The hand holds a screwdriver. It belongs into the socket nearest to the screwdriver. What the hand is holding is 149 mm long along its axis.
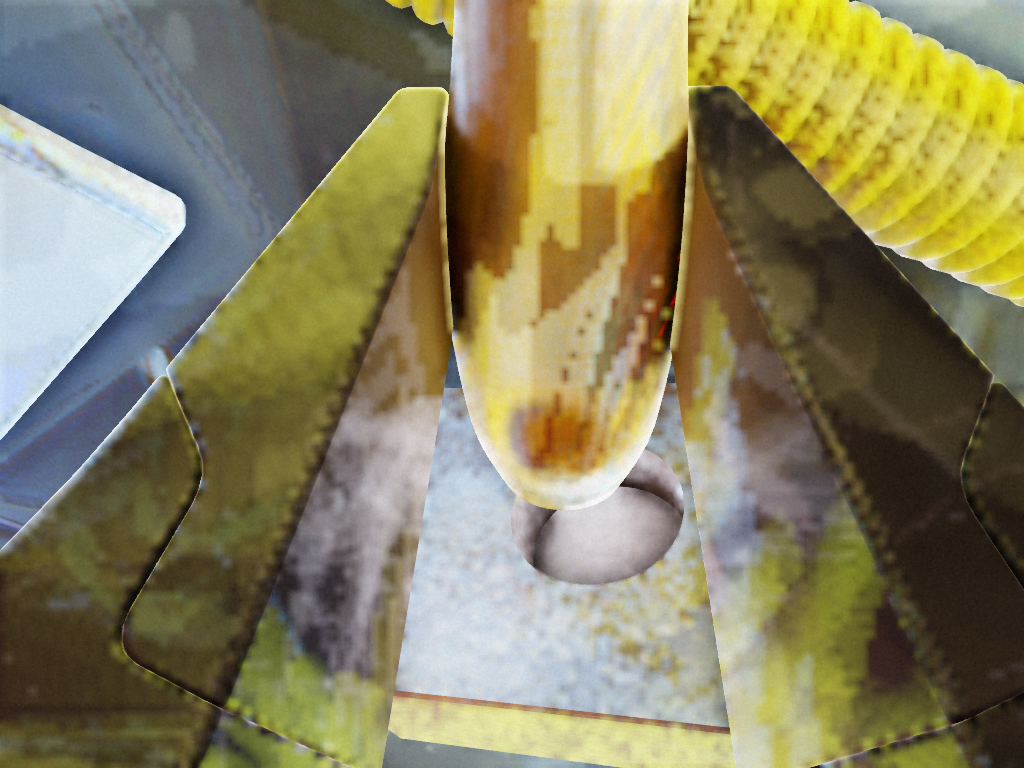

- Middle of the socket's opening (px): (595, 508)
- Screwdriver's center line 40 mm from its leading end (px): (564, 121)
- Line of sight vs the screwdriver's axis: 45 deg
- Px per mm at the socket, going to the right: 7.6
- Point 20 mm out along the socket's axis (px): (563, 420)
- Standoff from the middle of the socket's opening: 16.1 mm
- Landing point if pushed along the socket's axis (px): (592, 544)
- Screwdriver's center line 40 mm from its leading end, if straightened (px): (452, 191)
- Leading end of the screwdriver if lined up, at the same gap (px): (570, 439)

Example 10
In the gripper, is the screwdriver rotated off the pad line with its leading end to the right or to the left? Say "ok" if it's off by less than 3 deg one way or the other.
ok

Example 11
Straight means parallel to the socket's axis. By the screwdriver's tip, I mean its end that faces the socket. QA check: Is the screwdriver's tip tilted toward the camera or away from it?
The tip is tilted 9° toward the camera.

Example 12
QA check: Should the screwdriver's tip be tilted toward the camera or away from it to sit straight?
The tip should be tilted 9° away from the camera.

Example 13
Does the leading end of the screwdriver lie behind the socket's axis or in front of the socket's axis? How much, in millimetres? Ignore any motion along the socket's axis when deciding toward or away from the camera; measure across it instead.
In front, 4.7 mm

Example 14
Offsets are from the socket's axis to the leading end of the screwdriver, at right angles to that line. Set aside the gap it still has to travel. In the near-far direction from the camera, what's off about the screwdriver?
It's too near the camera.
